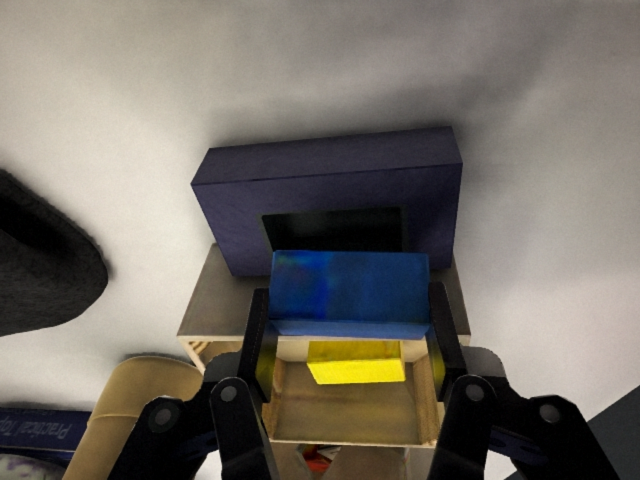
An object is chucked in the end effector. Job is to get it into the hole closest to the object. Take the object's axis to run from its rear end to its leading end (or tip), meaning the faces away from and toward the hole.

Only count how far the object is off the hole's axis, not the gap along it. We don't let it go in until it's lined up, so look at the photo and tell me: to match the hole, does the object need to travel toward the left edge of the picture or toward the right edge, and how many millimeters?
Toward the left edge, 7.9 mm

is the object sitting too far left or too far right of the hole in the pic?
too far right

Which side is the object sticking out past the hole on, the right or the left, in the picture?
right

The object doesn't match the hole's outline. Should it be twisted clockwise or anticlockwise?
anticlockwise

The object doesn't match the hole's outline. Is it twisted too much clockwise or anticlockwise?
clockwise

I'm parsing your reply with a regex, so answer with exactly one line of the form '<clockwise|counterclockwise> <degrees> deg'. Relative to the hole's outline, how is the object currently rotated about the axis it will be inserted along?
clockwise 4 deg

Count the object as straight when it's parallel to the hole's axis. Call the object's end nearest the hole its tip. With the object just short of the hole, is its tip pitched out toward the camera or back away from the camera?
Out toward the camera

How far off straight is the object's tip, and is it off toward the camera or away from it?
22°, toward the camera

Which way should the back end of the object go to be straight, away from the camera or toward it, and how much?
Toward the camera, 22 degrees.
